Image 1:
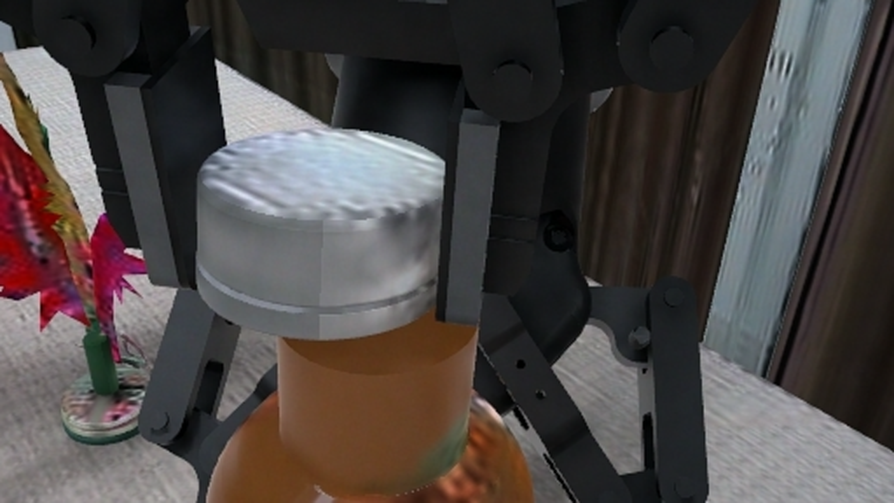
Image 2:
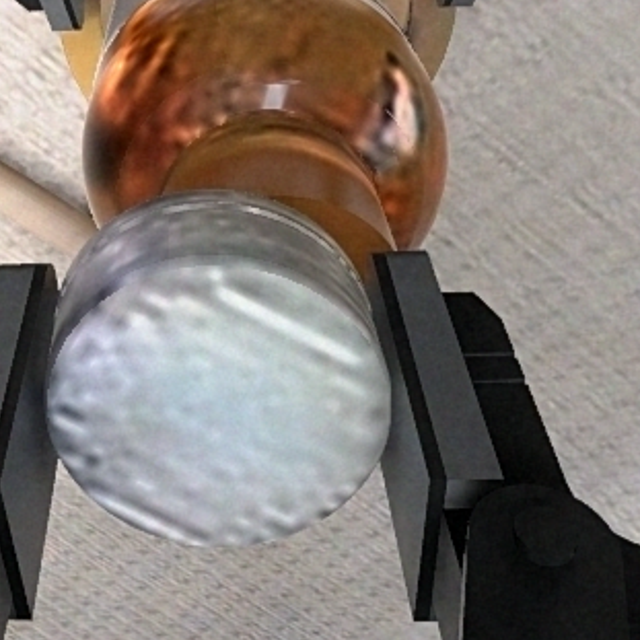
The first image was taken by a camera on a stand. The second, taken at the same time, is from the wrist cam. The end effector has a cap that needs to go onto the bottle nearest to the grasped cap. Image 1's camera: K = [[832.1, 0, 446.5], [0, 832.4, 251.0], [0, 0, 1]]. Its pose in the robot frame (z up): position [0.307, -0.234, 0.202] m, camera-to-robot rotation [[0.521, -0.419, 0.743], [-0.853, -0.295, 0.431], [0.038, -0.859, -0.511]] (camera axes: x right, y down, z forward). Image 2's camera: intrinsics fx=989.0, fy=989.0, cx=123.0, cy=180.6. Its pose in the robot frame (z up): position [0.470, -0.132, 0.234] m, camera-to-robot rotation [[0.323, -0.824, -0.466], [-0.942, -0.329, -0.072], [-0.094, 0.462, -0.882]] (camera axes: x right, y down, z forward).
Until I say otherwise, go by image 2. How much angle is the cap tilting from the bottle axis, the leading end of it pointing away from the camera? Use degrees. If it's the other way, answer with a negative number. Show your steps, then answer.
If it were straight, the cap would be seen about 36° from end-on
It's seen about 32° from end-on
Its back end leans 36 - 32 = 4° closer to the camera, so its leading end points farther from the camera
=> 4
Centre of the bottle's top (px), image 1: (378, 310)
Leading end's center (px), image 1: (325, 274)
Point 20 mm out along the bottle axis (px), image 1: (378, 204)
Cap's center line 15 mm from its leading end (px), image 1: (325, 190)
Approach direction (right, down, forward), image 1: [-0.04, 0.86, 0.51]
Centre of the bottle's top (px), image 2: (279, 306)
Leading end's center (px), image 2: (211, 330)
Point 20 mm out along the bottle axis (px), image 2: (287, 405)
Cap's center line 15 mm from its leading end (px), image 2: (211, 398)
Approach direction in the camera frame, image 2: [0.09, -0.46, 0.88]
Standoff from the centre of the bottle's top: 5.8 mm
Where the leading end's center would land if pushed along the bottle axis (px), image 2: (211, 305)
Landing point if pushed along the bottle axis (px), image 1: (326, 302)
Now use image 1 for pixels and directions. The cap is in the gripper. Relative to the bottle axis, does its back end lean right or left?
Right
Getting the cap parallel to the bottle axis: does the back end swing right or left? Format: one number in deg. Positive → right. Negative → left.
-2
